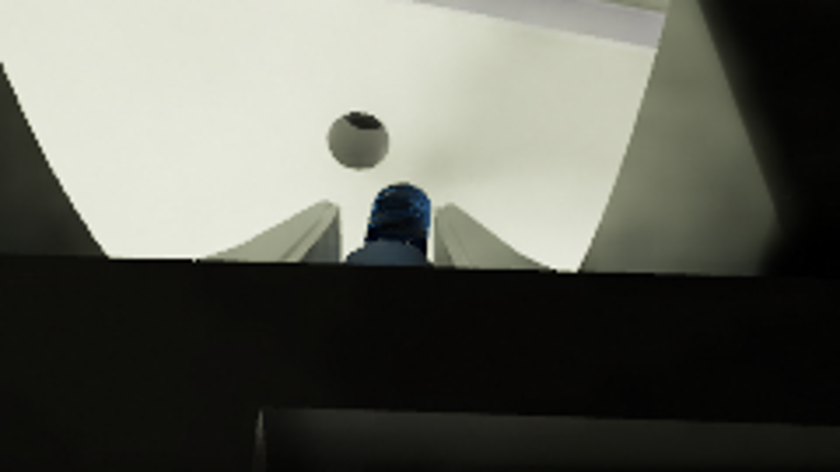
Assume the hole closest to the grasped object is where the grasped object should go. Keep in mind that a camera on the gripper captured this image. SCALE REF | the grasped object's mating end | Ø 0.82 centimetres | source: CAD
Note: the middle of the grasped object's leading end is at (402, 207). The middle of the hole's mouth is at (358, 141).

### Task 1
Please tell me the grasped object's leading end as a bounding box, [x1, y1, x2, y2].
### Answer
[372, 180, 432, 234]
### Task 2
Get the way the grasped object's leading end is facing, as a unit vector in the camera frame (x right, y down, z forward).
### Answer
[0.10, -0.29, 0.95]
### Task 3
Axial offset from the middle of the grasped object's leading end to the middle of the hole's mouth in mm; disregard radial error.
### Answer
8.7 mm
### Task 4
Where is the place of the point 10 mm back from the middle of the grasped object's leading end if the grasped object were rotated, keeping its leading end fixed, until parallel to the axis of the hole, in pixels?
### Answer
(397, 244)
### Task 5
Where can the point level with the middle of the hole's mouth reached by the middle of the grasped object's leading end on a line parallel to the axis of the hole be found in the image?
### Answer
(406, 178)
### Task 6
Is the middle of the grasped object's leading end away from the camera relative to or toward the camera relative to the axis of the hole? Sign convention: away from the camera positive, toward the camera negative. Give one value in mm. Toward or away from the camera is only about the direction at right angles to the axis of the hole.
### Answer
4.4
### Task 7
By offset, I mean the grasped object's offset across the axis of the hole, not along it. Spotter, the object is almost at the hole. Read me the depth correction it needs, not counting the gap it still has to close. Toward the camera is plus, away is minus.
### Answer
+4.4 mm
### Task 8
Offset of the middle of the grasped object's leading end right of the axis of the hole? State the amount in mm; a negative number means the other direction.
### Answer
7.8
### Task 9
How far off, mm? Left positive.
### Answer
-7.8 mm
